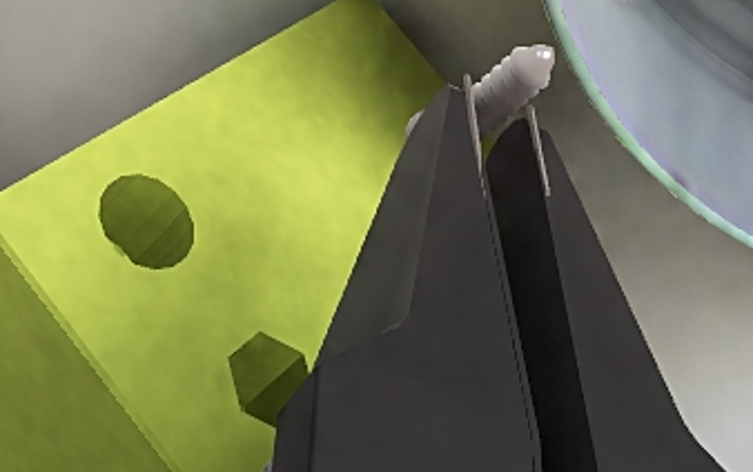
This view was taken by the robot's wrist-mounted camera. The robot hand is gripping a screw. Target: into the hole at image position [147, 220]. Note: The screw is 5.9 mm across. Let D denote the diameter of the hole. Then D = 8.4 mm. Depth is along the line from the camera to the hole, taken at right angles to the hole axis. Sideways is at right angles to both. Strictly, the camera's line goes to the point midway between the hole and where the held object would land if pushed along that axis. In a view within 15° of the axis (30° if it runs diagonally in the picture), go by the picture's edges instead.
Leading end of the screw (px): x=431, y=154
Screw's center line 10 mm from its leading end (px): x=509, y=86
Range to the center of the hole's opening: 13.4 cm
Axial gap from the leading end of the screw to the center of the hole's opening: 22.4 mm
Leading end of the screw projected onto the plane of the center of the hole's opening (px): x=271, y=303
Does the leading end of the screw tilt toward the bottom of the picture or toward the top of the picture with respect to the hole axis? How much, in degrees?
1° up
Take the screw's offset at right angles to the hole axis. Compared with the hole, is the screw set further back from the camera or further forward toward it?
Further back
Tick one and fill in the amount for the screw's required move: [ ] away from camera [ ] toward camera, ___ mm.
Toward camera, 3.6 mm
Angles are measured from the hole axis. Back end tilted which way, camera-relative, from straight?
Toward the camera.
